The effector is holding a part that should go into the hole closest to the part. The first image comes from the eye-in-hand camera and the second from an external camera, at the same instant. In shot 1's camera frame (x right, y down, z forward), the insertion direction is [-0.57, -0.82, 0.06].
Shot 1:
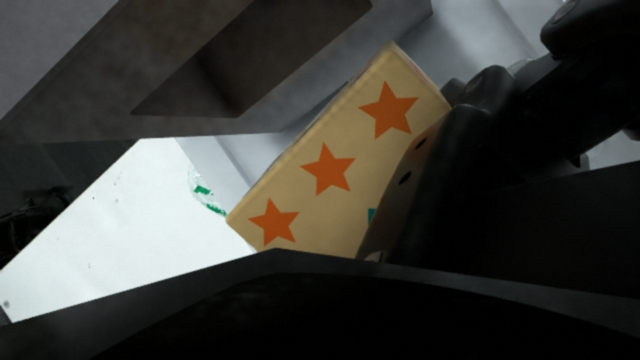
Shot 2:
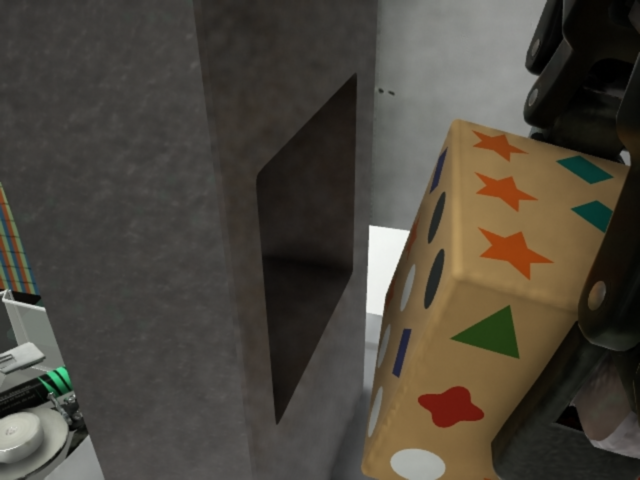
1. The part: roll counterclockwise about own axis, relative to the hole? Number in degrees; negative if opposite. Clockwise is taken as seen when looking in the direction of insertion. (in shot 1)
2.1
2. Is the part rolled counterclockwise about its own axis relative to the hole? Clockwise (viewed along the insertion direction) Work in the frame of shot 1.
Yes
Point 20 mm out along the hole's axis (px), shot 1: (311, 112)
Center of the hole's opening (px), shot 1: (269, 52)
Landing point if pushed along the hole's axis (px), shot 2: (317, 270)
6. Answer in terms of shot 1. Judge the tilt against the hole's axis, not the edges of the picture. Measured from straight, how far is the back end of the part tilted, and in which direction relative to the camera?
11.3°, away from the camera
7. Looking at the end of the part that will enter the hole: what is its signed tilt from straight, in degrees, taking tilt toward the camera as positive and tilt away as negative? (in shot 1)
11.3°
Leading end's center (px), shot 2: (407, 287)
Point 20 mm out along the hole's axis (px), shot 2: (408, 253)
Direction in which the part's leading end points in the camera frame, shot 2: [-0.96, -0.27, 0.03]
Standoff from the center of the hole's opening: 21 mm
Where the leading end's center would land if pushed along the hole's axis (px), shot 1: (276, 59)
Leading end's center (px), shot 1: (316, 117)
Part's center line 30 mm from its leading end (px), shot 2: (541, 325)
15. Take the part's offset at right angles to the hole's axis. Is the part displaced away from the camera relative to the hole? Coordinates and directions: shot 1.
Yes
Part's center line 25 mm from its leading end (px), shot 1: (378, 177)
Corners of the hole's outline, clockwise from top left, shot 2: (357, 70), (352, 272), (276, 428), (255, 175)
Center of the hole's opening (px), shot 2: (319, 238)
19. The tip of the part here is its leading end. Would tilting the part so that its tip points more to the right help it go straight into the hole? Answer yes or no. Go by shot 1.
yes
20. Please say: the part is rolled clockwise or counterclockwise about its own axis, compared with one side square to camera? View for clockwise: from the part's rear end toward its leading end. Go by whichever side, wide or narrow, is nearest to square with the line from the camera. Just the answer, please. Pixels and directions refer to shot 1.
Counterclockwise
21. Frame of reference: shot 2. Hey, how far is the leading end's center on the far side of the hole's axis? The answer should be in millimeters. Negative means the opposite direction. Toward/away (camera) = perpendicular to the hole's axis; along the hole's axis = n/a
4
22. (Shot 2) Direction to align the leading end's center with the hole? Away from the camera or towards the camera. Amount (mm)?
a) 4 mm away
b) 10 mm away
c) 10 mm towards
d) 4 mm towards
d
